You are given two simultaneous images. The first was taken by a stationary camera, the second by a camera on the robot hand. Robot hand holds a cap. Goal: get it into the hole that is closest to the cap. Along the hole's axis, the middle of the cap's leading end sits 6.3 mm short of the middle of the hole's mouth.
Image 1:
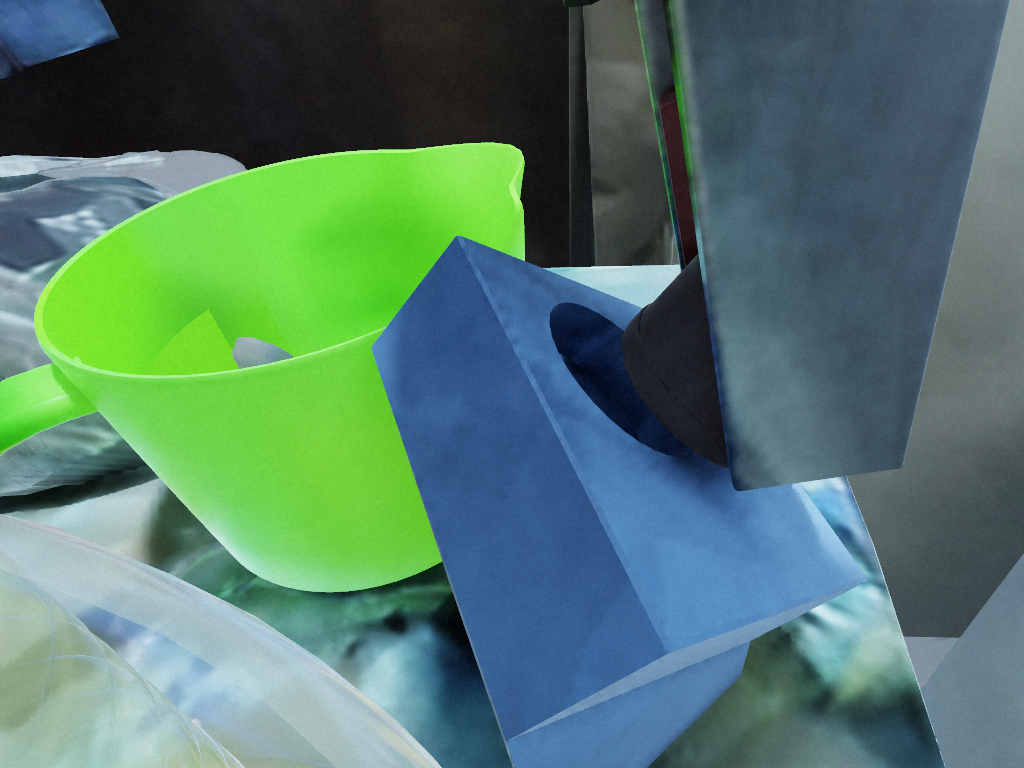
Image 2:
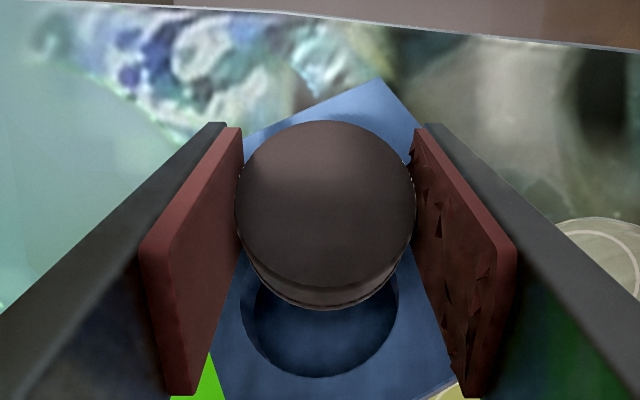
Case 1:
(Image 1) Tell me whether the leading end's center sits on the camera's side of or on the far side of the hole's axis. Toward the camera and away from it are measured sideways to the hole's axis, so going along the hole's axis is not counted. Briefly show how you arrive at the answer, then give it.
Image 1: leading end at [697, 389], hole at [624, 374]
Image 2: leading end at [324, 231], hole at [318, 292]
Let g be the gap along the axis, d the offset away from image 1's camera, and s the offset downward in image 1
s ≈ 10.2 mm
In image 1 it looks 7.6 mm out along the axis: 0.93 g + 0.36 d - 0.02 s = 7.6
In image 2 it looks 11.4 mm out along the axis: 0.33 g + 0.81 d + 0.49 s = 11.4
Solving: g = 6.3 mm, d = 5.3 mm
Answer: far side

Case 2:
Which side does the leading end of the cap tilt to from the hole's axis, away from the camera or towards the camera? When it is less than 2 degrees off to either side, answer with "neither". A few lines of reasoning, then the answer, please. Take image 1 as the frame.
If it were straight, the cap would be seen about 73° from end-on
It's seen about 63° from end-on
Its back end leans 73 - 63 = 10° towards the camera, so its leading end points away from the camera
Answer: away
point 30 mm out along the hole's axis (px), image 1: [764, 249]
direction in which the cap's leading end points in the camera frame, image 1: [-0.49, 0.60, 0.63]
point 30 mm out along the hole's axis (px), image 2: [294, 231]
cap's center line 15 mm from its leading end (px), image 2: [324, 206]
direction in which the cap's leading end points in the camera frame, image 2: [0.00, 0.38, 0.93]
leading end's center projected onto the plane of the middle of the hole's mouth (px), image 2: [327, 243]
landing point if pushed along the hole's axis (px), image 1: [671, 410]
